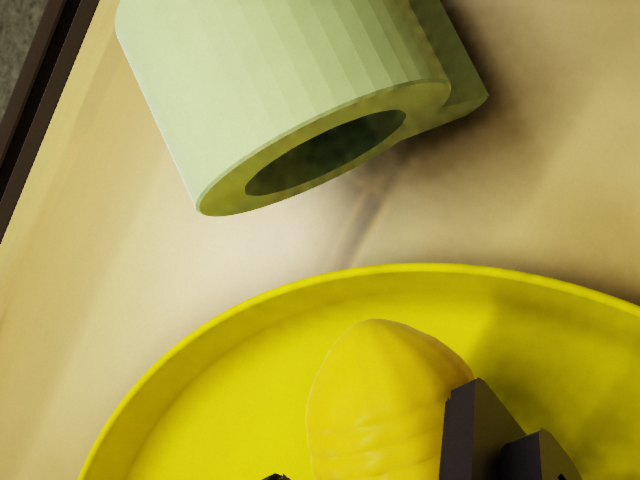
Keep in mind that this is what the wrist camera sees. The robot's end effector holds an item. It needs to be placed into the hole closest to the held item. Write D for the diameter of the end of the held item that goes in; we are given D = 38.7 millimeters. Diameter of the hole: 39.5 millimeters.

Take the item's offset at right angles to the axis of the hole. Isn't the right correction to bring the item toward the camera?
No
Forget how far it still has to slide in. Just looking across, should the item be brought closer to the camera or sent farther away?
farther away
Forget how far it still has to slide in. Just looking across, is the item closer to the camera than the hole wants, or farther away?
closer
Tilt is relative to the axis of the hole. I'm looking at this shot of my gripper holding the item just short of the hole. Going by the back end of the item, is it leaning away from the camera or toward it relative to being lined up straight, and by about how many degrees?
Away from the camera, 2°
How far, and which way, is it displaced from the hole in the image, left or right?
8.3 mm left
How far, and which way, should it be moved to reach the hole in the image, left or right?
8.3 mm right
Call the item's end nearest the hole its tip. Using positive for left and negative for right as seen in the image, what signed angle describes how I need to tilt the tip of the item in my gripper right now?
7°
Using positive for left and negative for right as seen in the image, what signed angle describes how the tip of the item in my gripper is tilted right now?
-7°
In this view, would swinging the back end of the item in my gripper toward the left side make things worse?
Yes
